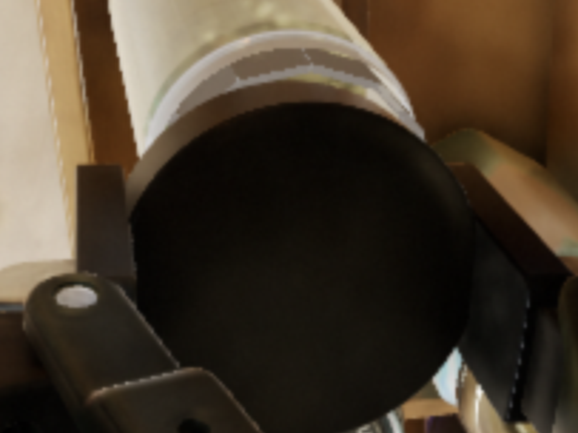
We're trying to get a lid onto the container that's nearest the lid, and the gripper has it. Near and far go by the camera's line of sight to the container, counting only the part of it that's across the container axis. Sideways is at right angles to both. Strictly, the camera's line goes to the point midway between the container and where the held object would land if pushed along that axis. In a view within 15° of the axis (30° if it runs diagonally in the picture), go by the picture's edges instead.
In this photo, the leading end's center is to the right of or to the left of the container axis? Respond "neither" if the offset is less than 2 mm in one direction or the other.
Left
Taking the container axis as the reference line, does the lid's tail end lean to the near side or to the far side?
Near side
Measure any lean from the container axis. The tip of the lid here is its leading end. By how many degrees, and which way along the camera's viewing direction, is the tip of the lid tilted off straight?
8° away from the camera
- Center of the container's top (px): x=295, y=191
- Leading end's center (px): x=280, y=245
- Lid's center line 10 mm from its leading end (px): x=295, y=273
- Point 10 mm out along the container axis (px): x=309, y=223
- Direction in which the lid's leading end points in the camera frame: [-0.04, -0.23, 0.97]
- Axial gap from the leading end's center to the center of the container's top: 15.6 mm
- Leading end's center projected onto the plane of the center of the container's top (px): x=259, y=194
